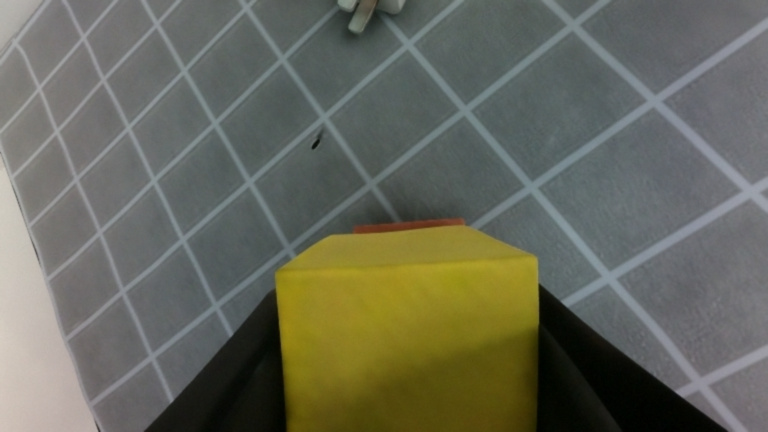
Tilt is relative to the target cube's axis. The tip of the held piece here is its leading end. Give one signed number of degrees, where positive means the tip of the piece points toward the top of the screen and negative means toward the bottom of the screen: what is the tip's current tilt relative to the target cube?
8

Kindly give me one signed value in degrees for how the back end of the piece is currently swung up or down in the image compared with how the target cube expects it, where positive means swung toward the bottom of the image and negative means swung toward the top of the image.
+8°

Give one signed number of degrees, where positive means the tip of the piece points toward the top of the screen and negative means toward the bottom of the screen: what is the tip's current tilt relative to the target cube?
8

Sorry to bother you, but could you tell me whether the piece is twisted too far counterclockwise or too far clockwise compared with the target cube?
Clockwise

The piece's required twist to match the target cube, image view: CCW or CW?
CCW

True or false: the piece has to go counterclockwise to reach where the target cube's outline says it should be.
True.

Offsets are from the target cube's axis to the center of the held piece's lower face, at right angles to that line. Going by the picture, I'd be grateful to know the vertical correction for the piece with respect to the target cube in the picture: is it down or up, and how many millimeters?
Up, 2 mm

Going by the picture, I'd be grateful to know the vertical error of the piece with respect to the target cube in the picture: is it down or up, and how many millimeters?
Down, 2 mm

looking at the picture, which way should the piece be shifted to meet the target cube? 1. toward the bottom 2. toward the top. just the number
2

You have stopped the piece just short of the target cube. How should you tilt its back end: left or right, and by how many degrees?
Left, 13°

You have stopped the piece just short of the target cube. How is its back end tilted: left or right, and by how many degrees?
Right, 13°
